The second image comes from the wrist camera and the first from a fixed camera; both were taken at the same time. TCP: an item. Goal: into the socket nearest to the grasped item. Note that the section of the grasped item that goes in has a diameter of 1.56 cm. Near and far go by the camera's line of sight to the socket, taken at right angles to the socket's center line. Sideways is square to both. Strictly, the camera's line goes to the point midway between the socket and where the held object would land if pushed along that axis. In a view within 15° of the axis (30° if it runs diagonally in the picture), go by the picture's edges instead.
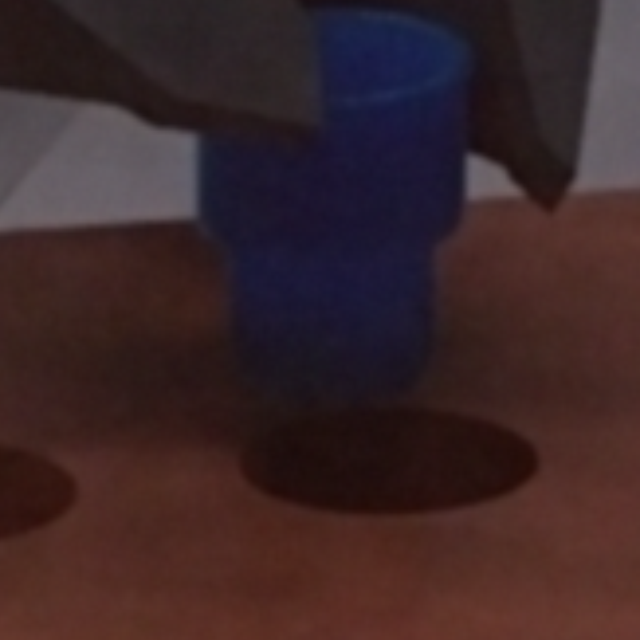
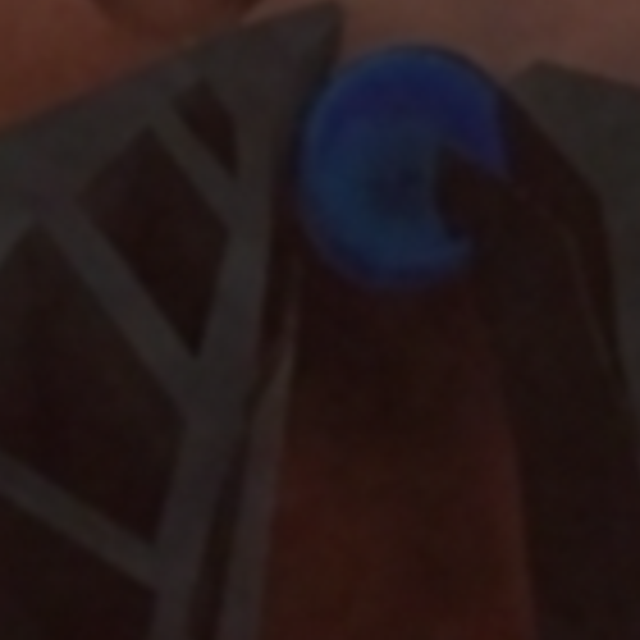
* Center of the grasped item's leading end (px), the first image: (332, 377)
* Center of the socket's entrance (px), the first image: (388, 461)
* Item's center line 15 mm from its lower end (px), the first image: (330, 131)
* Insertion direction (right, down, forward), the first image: [0.02, 0.92, 0.40]
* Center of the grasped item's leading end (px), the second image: (380, 222)
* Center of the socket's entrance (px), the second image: (420, 142)
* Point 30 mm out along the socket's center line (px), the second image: (481, 21)
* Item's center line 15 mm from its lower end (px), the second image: (406, 172)
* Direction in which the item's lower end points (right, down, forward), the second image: [-0.19, 0.33, 0.92]
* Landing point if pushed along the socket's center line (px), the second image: (377, 228)
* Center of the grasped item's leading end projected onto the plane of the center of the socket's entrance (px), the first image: (332, 414)

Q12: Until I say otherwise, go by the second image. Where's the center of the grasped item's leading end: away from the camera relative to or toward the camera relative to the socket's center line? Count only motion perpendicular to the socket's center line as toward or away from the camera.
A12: Toward

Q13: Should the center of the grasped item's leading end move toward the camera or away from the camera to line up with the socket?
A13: Away

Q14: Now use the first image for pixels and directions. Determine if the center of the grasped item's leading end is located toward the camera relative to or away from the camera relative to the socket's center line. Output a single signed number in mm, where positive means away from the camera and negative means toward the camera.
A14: 8

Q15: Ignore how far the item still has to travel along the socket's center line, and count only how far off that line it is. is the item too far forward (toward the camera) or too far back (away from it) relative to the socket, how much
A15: too far back, 8 mm
